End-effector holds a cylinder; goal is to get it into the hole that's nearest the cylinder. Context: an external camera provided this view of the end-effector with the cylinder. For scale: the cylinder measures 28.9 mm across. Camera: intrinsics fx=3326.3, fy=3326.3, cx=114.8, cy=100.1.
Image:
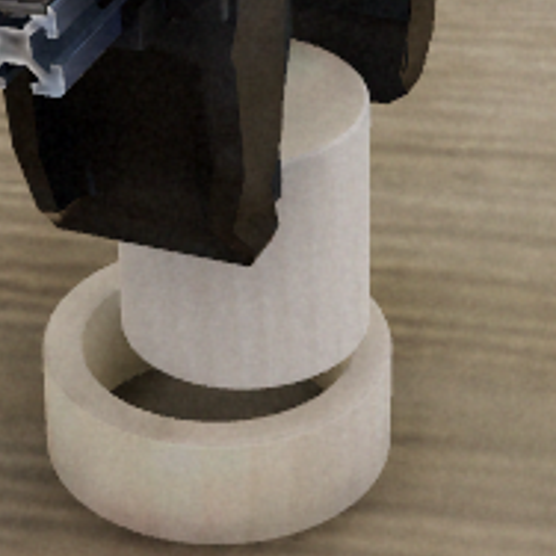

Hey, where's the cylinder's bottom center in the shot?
(245, 316)
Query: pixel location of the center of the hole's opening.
(217, 337)
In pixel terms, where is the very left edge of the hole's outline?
(80, 337)
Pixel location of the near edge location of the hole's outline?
(217, 420)
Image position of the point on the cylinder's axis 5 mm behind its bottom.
(244, 281)
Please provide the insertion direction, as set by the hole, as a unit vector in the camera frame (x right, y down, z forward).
[0.02, 0.85, 0.53]
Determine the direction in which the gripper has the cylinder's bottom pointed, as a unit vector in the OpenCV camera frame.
[0.04, 0.85, 0.52]
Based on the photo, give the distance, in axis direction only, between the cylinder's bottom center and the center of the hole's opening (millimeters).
3.8
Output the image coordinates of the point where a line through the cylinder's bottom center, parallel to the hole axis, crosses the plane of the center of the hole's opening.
(245, 343)
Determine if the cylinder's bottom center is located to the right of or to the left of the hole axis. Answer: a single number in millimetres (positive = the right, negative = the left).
3.3
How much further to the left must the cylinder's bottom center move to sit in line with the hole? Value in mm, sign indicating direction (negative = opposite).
3.3
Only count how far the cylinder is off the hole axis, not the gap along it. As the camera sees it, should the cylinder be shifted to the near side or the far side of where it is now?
the far side
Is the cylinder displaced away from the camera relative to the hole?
No
